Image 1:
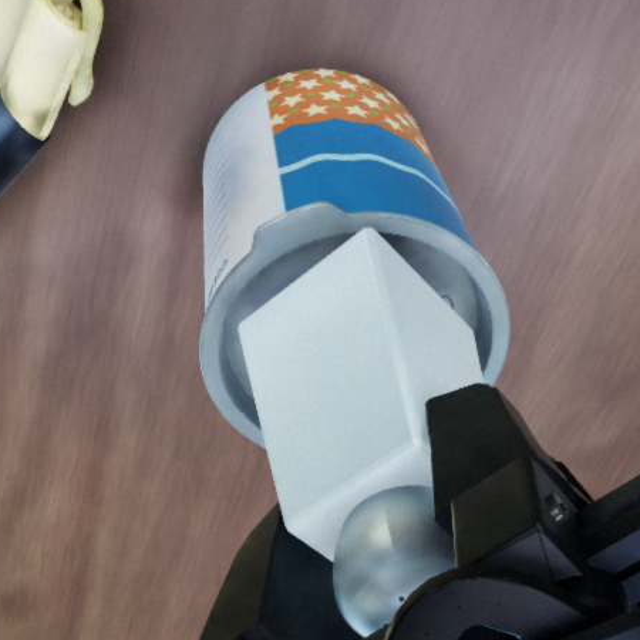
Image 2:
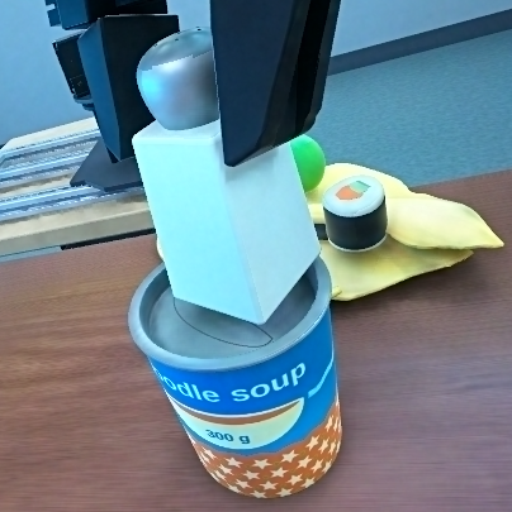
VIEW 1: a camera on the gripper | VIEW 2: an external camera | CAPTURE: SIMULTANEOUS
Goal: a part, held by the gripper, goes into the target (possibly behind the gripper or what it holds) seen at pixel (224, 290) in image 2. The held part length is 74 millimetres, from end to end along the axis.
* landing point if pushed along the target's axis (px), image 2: (248, 281)
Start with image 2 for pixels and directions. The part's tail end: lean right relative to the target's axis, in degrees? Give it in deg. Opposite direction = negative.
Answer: -1
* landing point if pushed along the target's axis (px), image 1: (355, 320)
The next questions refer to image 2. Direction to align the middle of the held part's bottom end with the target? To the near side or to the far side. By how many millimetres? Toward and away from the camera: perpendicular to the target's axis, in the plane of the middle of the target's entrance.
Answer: 1 mm to the near side
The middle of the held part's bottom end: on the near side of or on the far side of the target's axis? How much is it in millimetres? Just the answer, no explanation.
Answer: 1 mm to the far side
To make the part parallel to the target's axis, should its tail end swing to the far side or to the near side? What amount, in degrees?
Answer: 1° to the far side
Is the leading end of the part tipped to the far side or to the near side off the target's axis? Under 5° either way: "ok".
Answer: ok
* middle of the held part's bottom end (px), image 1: (357, 326)
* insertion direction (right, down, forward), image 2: [0.29, 0.78, 0.56]
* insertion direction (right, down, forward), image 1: [-0.11, -0.63, 0.77]
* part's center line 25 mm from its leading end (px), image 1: (374, 407)
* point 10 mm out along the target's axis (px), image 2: (217, 265)
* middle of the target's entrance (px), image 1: (357, 352)
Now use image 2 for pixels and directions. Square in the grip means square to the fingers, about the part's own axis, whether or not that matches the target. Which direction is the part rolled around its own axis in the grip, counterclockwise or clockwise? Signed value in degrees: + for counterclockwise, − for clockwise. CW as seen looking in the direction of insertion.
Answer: 0
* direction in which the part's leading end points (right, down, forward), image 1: [-0.12, -0.65, 0.75]
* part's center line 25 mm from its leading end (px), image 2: (228, 210)
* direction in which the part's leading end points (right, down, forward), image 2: [0.31, 0.77, 0.56]
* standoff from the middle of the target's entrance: 2 mm
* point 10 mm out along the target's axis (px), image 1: (363, 381)
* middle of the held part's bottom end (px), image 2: (246, 275)
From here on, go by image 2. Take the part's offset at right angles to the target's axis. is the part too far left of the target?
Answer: no
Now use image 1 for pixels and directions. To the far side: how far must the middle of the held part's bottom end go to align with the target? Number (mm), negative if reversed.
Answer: 8
